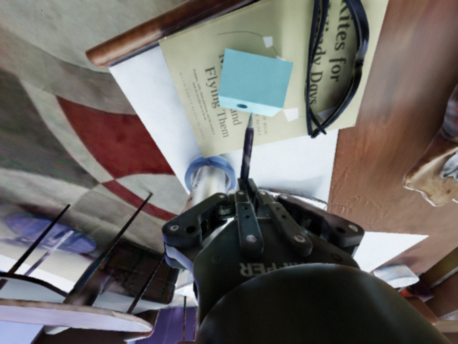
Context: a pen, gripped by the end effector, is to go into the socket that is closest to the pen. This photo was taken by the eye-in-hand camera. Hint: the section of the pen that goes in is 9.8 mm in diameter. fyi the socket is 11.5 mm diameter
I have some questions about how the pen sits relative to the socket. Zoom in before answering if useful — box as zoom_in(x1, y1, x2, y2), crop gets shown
zoom_in(210, 70, 310, 170)
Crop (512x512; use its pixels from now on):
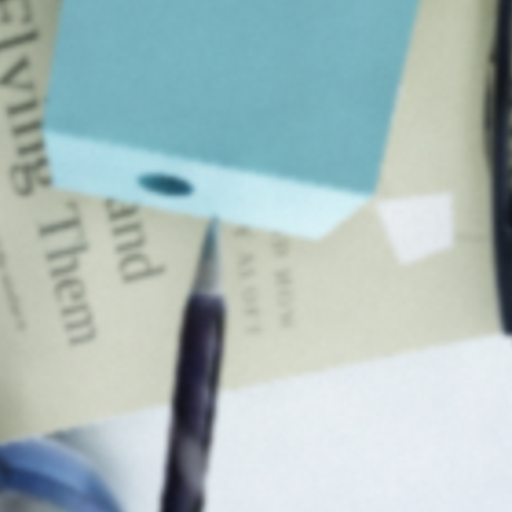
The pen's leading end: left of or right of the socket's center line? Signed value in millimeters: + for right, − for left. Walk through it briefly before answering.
Leading end at [215, 214], socket at [165, 185]
Gap along the axis ≈ 3.0 mm
Pushed straight in, it lands at [218, 199]
Its miss has a component of 54.8 px right
Scale that way ≈ 5.07 px/mm
Offset = 54.8 / 5.07 = 10.8 mm
Final answer: 10.8
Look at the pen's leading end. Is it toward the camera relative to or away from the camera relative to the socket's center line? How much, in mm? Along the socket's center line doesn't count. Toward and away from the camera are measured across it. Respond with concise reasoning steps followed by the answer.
Leading end at [215, 214], socket at [165, 185]
Gap along the axis ≈ 3.0 mm
Pushed straight in, it lands at [218, 199]
Its miss has a component of 4.4 px away from the camera
Scale that way ≈ 1.68 px/mm
Offset = 4.4 / 1.68 = 2.6 mm
Final answer: away, 2.6 mm
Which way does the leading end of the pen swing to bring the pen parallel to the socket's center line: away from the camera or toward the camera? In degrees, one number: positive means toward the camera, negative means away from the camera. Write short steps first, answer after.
If it were straight, the pen would be seen about 74° from end-on
It's seen about 88° from end-on
Its rear end leans 88 - 74 = 14° away from the camera, so its leading end points toward the camera
Final answer: -14
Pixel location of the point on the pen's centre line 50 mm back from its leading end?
[189, 456]
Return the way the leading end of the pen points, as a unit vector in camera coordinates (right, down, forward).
[0.06, -0.93, -0.37]
